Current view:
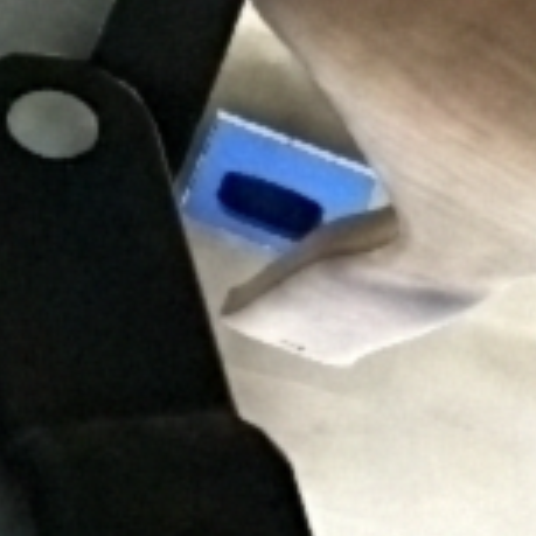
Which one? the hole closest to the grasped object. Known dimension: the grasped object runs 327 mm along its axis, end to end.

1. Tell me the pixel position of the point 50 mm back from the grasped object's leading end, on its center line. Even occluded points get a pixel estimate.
(317, 310)
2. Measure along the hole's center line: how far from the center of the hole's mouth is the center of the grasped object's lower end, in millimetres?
Can't tell exactly from nearly end-on: probably 172 to 240 mm. A look from the side would settle it.
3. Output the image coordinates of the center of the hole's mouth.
(269, 206)
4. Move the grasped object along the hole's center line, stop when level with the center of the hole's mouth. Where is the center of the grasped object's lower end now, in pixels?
(267, 205)
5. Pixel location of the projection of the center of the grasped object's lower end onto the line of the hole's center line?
(288, 329)
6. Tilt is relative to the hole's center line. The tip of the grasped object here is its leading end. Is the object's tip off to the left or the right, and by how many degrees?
The left, 4.7°
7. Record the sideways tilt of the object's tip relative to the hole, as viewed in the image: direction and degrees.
Left, 4.7°
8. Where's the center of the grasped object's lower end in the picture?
(285, 327)
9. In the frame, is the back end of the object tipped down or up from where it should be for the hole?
up
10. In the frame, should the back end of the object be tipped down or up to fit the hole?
down
